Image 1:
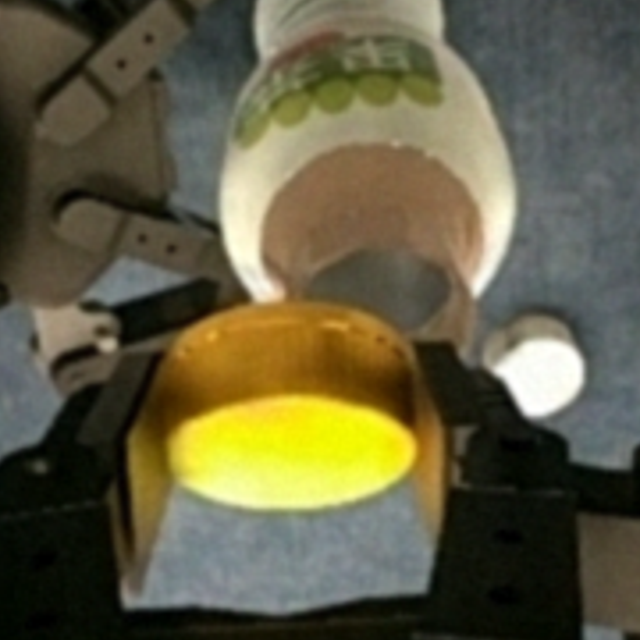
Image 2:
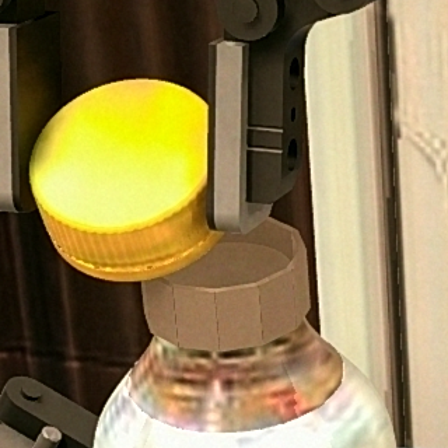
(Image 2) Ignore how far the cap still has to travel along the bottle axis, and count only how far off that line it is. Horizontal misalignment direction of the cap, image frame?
left

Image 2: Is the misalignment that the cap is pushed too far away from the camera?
Yes

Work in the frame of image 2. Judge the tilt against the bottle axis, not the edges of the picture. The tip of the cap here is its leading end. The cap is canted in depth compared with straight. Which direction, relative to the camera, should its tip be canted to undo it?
Toward the camera

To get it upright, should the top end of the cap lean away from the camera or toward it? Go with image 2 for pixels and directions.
away

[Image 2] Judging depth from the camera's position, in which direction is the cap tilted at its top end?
Toward the camera's position

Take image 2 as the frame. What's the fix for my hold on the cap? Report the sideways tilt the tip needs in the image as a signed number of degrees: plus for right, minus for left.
-9.3°
